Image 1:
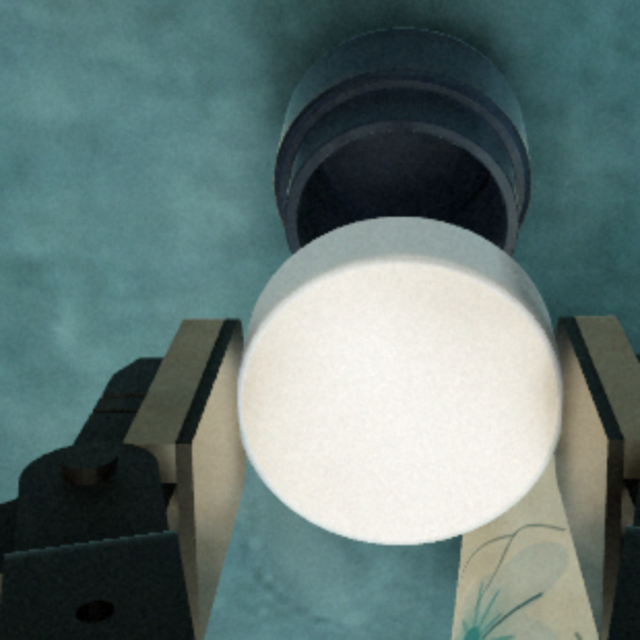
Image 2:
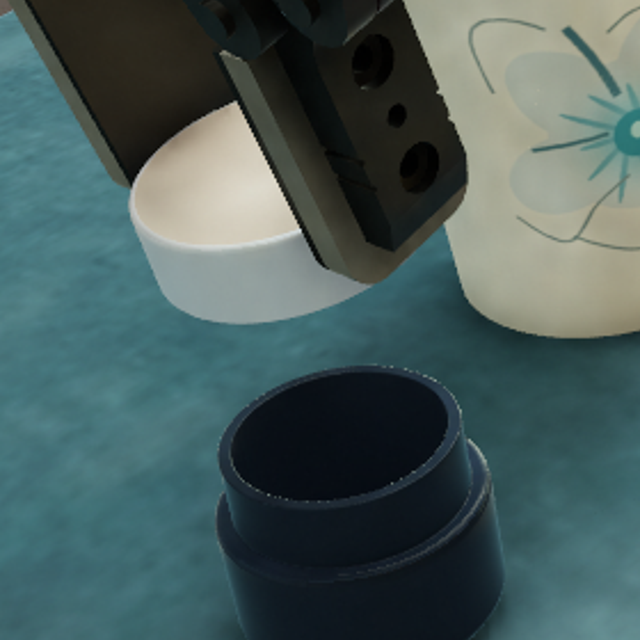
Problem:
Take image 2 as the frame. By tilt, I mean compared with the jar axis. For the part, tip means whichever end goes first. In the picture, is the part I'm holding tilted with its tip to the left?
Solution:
No

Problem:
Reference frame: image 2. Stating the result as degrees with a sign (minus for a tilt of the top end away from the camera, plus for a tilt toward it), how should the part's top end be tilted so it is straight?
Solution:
-4°
